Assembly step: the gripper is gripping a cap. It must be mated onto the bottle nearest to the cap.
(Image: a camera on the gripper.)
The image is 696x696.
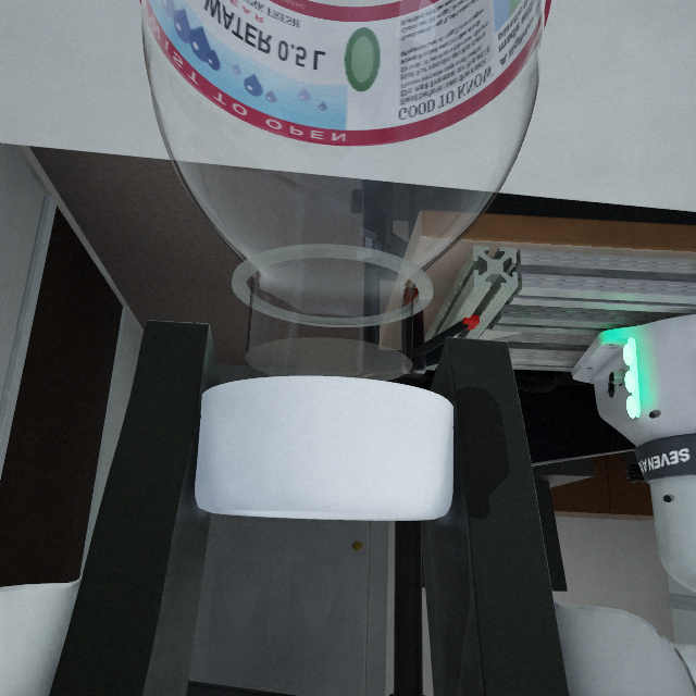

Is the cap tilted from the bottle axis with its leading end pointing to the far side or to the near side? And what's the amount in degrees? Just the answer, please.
1° to the near side
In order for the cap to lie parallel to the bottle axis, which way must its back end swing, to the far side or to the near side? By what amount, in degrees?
1° to the near side
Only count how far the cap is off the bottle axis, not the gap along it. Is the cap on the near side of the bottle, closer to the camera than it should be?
Yes
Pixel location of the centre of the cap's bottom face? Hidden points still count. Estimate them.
[326, 406]
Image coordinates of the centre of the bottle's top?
[329, 364]
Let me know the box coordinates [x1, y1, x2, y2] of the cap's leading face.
[196, 374, 455, 428]
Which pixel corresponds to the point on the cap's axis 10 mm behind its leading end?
[323, 498]
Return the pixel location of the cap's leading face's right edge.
[453, 411]
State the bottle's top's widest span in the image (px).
167
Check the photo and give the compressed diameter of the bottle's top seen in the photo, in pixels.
47
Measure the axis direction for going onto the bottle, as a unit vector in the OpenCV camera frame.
[0.04, -0.95, 0.30]
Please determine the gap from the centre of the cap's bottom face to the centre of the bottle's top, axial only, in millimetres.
8.5
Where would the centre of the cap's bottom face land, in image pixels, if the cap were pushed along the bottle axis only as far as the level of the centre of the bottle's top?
[330, 334]
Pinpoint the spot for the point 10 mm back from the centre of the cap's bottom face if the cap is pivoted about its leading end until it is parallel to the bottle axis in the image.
[322, 498]
